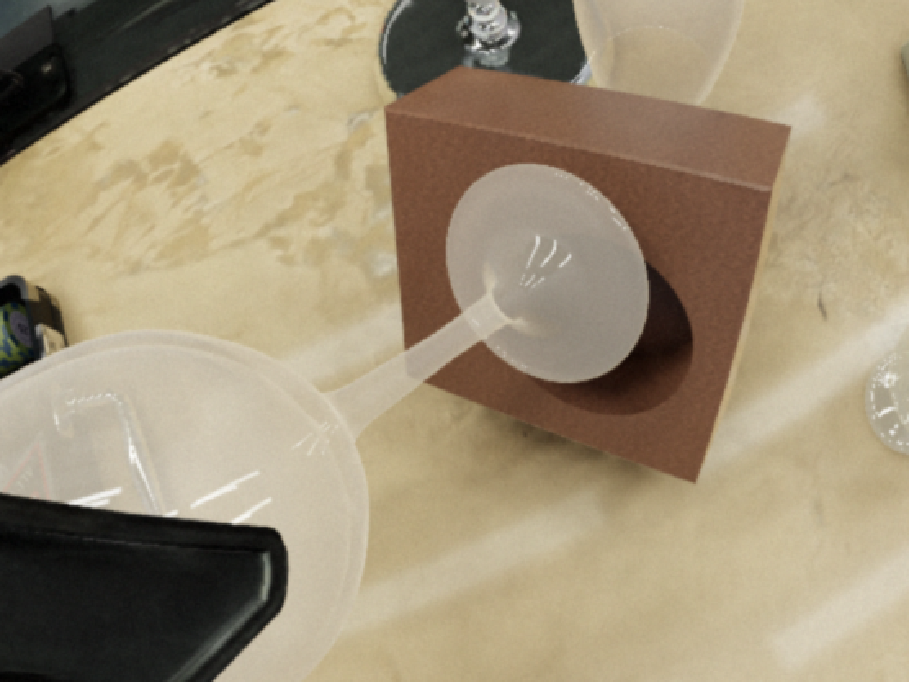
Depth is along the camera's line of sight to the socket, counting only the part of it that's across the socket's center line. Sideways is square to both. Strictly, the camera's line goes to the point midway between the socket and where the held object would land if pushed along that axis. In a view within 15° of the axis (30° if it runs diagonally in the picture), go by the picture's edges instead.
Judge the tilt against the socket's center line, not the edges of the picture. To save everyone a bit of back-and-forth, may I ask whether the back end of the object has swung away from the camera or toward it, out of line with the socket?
Toward

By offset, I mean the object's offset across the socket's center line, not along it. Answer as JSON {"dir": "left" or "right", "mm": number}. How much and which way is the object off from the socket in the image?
{"dir": "left", "mm": 23}

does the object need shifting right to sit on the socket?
yes

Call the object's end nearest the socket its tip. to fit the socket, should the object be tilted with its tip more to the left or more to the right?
left

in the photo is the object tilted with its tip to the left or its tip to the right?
right

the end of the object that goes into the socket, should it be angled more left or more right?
left

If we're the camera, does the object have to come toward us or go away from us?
away from us

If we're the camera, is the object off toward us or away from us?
toward us
